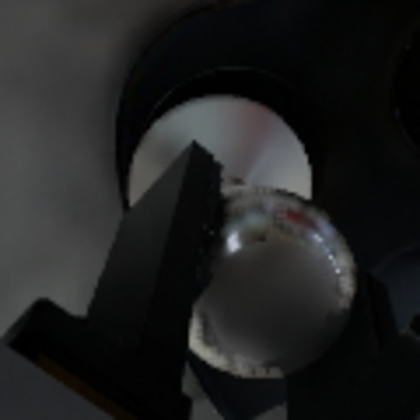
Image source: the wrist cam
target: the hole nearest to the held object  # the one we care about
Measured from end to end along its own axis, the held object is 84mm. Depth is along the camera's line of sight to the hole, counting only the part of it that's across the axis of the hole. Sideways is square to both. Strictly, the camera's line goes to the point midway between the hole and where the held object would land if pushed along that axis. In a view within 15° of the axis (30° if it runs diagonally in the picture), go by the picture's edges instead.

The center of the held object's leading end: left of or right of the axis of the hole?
left
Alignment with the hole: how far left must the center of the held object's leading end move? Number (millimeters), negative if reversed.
-7
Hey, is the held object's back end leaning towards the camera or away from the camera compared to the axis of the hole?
towards
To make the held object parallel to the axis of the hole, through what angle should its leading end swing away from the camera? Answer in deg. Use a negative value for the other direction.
-8
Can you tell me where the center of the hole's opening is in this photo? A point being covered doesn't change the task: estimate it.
(231, 164)
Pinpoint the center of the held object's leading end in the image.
(218, 183)
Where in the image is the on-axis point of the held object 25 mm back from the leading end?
(230, 209)
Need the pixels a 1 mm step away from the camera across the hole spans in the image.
2.7
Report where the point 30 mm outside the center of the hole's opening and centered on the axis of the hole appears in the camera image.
(253, 203)
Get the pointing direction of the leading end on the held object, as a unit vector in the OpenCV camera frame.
[-0.11, -0.12, 0.99]
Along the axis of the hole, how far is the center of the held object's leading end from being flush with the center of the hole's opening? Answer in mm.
Hard to tell from this far: roughly 1 to 28 mm. A closer look would help.
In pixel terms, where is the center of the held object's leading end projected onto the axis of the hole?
(238, 176)
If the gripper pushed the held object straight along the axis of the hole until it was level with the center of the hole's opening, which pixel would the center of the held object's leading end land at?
(212, 170)
